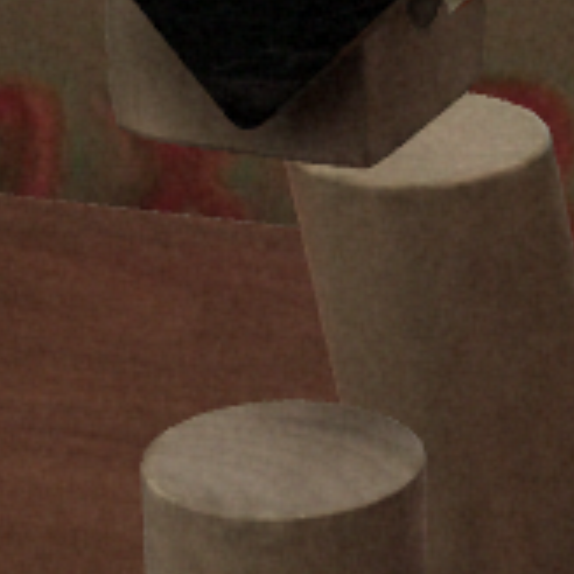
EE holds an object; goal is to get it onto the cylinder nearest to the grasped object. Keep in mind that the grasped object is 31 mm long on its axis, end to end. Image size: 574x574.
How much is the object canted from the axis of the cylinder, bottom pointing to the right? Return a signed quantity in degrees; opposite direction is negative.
0

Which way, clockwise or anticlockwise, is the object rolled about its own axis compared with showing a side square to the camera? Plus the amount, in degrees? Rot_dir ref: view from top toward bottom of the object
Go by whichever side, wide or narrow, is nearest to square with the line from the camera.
26 deg clockwise

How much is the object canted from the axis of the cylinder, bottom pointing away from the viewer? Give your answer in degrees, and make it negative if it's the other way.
-1

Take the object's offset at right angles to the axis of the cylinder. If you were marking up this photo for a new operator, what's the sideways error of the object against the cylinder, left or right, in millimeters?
Right, 3 mm

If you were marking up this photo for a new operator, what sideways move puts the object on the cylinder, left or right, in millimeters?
Left, 3 mm

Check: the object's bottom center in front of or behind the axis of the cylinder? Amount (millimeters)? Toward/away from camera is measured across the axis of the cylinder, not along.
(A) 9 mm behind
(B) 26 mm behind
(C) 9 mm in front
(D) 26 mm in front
A

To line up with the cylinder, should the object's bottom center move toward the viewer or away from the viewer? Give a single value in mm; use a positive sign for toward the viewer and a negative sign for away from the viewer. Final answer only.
9

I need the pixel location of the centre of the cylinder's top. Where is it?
[282, 456]

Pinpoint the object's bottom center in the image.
[297, 108]

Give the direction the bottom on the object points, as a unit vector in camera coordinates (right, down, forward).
[0.03, 0.92, 0.38]

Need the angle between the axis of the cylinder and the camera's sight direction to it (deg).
65

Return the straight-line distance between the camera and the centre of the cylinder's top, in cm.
51.6 cm

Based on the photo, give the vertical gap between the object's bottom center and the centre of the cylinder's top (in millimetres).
34

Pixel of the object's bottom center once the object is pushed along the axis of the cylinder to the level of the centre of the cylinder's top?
[308, 420]
